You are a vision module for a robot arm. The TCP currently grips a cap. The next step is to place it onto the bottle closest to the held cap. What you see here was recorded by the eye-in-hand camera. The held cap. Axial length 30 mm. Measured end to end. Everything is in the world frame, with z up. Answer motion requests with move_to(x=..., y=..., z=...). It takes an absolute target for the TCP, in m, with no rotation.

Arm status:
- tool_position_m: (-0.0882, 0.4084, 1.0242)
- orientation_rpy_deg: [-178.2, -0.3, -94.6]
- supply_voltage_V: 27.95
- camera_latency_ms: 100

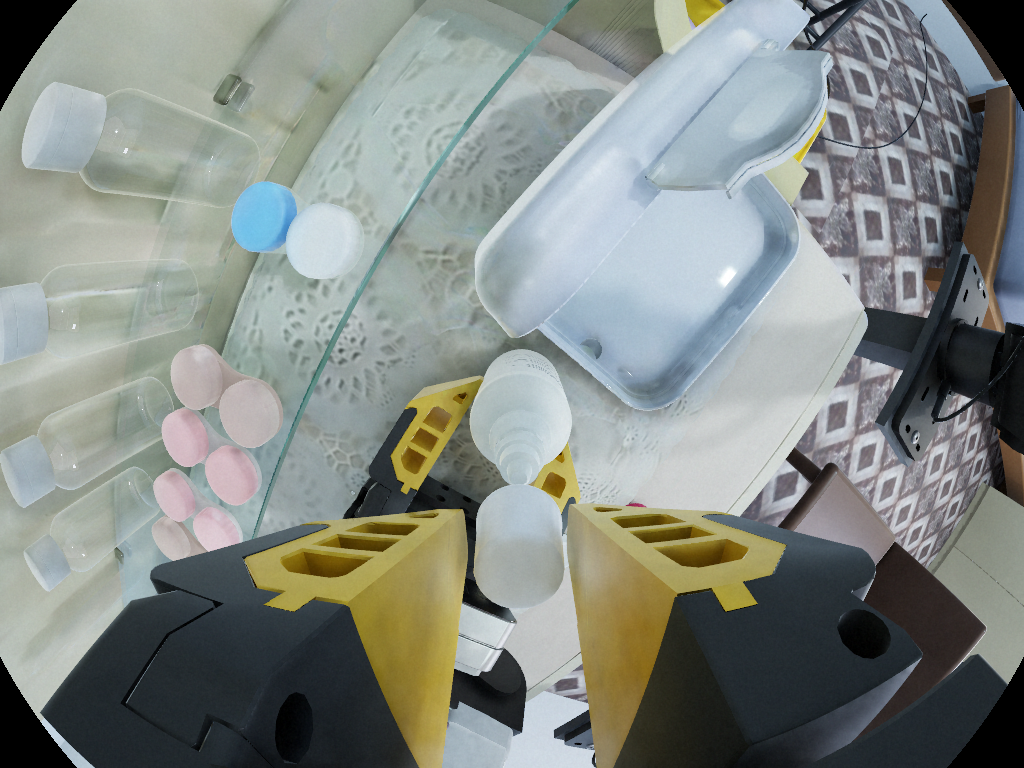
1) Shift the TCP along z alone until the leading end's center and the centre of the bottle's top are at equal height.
move_to(x=-0.0882, y=0.4084, z=1.0099)
